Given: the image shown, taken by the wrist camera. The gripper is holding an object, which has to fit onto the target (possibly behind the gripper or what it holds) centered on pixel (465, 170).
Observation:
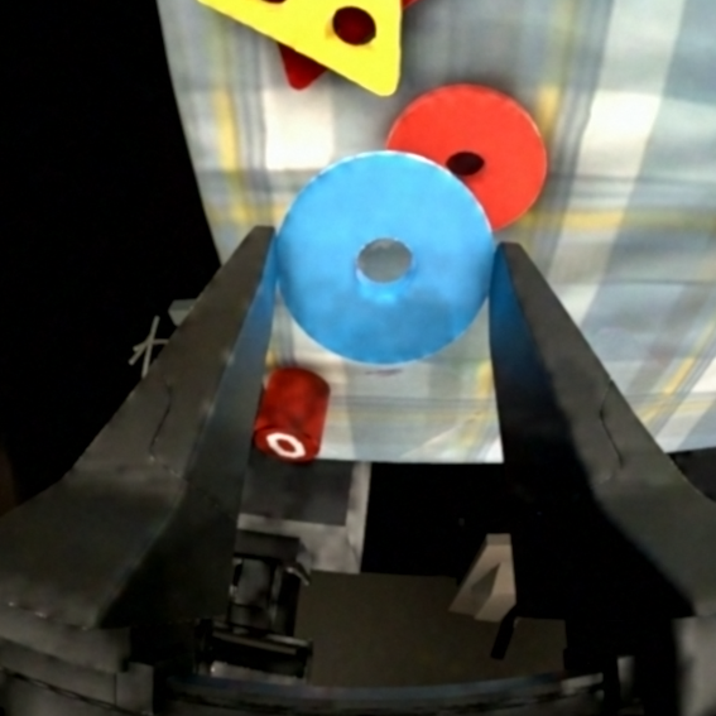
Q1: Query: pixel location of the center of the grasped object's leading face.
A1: (384, 256)
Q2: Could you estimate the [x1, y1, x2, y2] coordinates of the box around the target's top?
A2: [384, 93, 546, 235]
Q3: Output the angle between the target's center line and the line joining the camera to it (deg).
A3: 29°
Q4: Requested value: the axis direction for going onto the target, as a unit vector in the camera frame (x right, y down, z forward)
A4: [0.05, -0.65, 0.76]
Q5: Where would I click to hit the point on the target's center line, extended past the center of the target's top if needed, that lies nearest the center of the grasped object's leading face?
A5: (471, 258)
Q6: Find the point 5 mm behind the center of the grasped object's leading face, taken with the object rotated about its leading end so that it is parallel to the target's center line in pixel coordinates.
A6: (382, 271)
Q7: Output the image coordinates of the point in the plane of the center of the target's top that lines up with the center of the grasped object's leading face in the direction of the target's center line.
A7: (397, 169)
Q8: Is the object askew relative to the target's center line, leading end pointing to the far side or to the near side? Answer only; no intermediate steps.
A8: Far side
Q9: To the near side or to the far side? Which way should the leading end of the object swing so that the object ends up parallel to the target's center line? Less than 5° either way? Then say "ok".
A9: Near side
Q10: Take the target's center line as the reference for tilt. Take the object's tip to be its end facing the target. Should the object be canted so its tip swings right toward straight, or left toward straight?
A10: Right
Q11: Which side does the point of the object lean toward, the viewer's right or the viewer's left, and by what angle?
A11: The viewer's left, 7°
